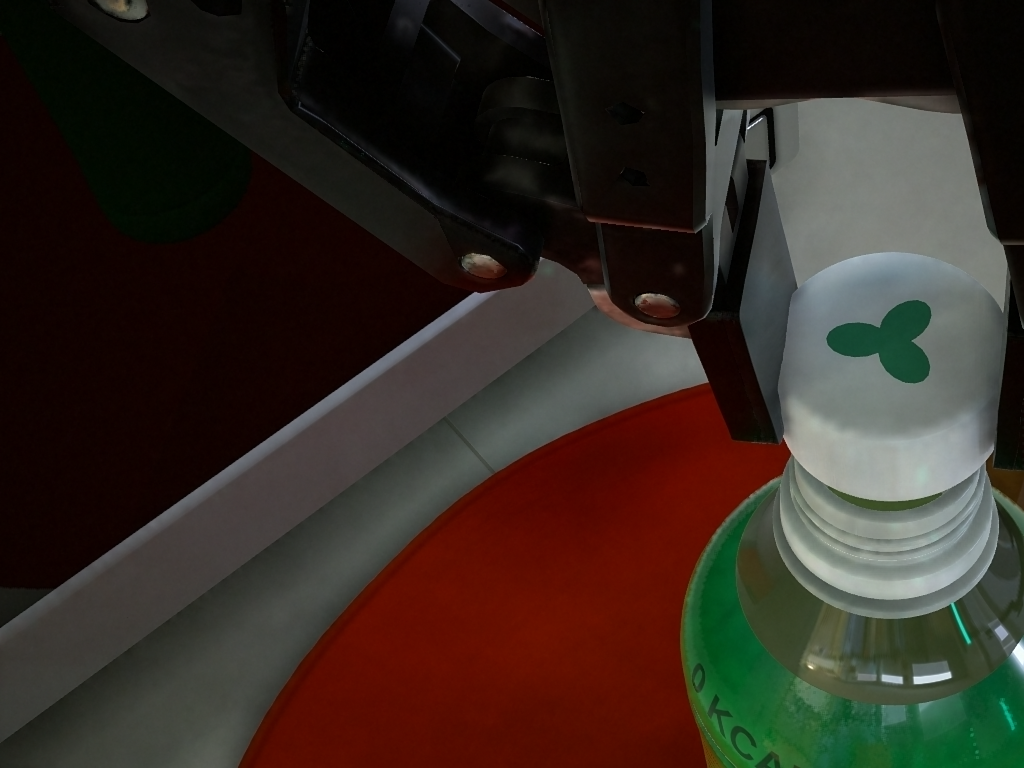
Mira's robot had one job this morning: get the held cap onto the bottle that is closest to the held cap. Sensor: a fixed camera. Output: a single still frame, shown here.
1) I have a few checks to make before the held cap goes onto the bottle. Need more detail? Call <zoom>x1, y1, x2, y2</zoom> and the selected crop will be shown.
<zoom>664, 320, 1024, 680</zoom>
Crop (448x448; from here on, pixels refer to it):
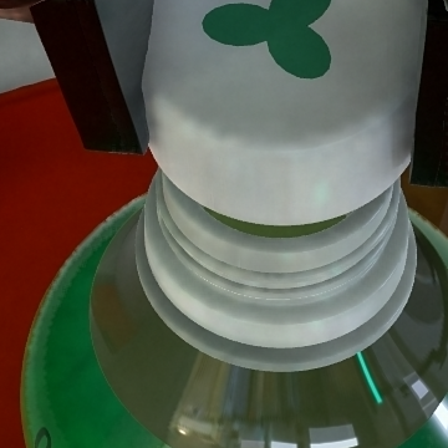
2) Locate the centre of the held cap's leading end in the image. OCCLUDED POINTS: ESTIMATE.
(280, 108)
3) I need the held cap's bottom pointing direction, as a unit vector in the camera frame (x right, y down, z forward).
[0.25, 0.54, 0.80]
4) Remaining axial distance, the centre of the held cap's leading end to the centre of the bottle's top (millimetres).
4 mm
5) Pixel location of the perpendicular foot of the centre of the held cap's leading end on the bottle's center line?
(277, 134)
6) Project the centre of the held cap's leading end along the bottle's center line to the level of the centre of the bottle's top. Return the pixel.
(279, 131)
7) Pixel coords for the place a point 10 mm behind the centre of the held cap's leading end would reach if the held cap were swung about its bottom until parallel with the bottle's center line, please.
(282, 51)
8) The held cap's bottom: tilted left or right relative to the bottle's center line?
Right
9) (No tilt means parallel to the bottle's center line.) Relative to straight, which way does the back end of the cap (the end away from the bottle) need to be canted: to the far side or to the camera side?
Far side
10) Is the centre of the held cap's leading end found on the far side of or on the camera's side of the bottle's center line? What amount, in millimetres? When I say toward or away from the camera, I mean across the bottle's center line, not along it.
4 mm to the far side
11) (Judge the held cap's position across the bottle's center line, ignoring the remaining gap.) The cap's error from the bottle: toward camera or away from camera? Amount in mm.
Away from camera, 4 mm.
